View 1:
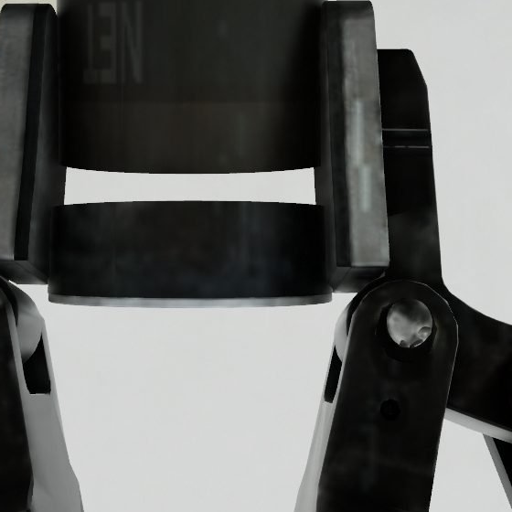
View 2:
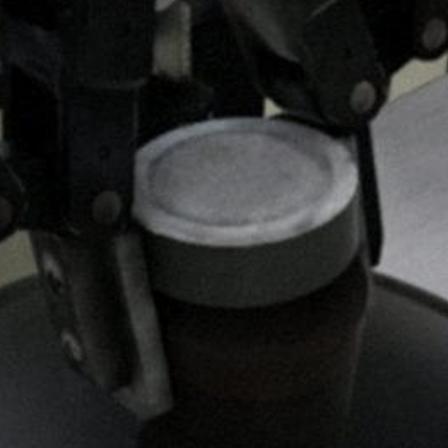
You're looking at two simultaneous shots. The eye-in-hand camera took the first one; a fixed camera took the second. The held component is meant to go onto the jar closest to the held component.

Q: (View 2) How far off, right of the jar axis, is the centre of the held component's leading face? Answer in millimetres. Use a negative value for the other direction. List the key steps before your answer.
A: Leading end at (241, 238), jar at (254, 278)
Gap along the axis ≈ 6.5 mm
Pushed straight on, it lands at (238, 265)
Its miss has a component of 16.5 px left
Scale that way ≈ 5.66 px/mm
Offset = 16.5 / 5.66 = 2.9 mm
So: -2.9
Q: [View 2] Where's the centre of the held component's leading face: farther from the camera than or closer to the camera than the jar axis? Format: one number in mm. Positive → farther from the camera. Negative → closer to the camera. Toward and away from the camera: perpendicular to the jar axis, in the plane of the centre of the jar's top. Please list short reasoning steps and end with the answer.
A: View 2: leading end at (241, 238), jar at (254, 278)
View 1: leading end at (189, 209), jar at (192, 162)
Let g be the gap along the axis, d the offset away from view 2's camera, and s the offset to the right in view 2
s ≈ -2.9 mm
In view 2 it looks 6.8 mm out along the axis: 0.73 g + 0.69 d + 0.01 s = 6.8
In view 1 it looks 6.8 mm out along the axis: 1.0 g + 0.06 d - 0.05 s = 6.8
Solving: g = 6.5 mm, d = 3.0 mm
So: 3.0
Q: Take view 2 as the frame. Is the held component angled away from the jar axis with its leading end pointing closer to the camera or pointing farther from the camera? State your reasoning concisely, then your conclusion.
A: If it were straight, the held component would be seen about 48° from end-on
It's seen about 56° from end-on
Its back end leans 56 - 48 = 8° farther from the camera, so its leading end points closer to the camera
So: closer
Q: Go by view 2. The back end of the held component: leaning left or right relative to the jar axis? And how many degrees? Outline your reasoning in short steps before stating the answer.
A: Leading end at (241, 238)
10 mm back along its center line: (238, 189)
If it were straight, that would be at (244, 194)
The difference has a component of 6.7 px left
At about 5.88 px/mm, that's 6.7 / 5.88 = 1.1 mm
Its back end leans asin(1.1 / 10) = 6° that way, so its leading end points right
So: left, 6 deg
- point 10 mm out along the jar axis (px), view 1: (193, 228)
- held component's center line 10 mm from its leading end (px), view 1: (189, 279)
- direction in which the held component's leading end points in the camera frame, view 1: [0.00, -0.99, 0.17]
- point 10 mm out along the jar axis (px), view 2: (258, 236)
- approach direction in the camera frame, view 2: [-0.03, 0.74, 0.67]
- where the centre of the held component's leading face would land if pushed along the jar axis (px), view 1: (189, 164)
